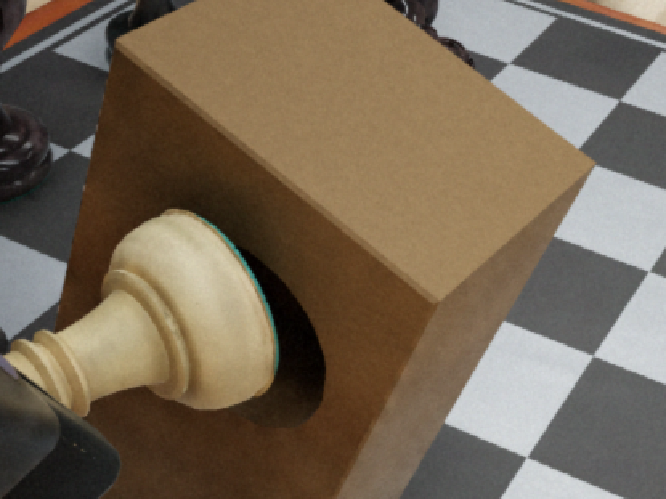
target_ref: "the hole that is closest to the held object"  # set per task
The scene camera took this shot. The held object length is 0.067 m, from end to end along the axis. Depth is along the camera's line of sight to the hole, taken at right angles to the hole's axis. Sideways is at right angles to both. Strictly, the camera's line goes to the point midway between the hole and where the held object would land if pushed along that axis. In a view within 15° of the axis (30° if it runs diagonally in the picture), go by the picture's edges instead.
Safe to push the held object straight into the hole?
No. Swing the held object's back end 9 degrees toward the bottom of the picture and 9 degrees toward the viewer, pivoting on its leading end. Shift the held object 5 mm toward the bottom of the picture and 7 mm away from the viewer. Then guide it straight in.
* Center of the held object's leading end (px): (219, 301)
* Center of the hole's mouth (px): (237, 334)
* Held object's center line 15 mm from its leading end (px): (127, 346)
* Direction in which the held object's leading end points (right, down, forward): [0.69, -0.38, 0.61]
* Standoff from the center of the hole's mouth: 4 mm
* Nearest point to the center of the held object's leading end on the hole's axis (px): (220, 347)
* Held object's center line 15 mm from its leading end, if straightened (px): (143, 356)
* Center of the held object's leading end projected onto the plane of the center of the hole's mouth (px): (237, 288)
